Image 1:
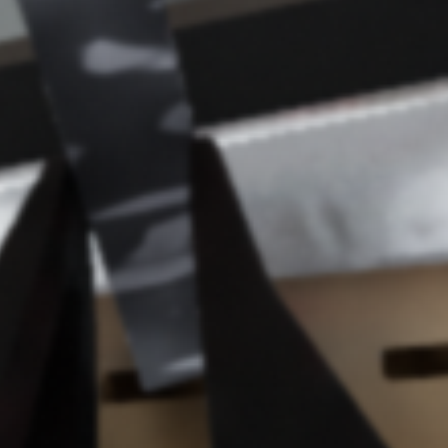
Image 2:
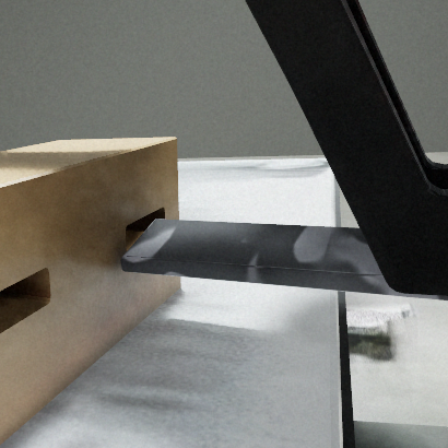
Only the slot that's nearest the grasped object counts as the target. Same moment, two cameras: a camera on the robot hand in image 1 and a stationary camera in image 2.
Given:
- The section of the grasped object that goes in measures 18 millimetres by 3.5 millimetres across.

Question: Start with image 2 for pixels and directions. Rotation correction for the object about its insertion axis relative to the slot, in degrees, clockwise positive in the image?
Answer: +11
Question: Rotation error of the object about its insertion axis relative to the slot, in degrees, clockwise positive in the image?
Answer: -11
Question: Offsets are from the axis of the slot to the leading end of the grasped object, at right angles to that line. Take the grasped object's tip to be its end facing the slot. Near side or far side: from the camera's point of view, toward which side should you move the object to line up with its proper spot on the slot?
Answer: Far side
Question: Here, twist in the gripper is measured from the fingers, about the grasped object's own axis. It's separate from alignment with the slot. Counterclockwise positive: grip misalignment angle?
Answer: +11°
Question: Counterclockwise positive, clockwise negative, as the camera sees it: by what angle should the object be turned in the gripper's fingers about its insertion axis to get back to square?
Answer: -11°
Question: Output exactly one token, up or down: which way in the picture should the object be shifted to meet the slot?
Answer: up
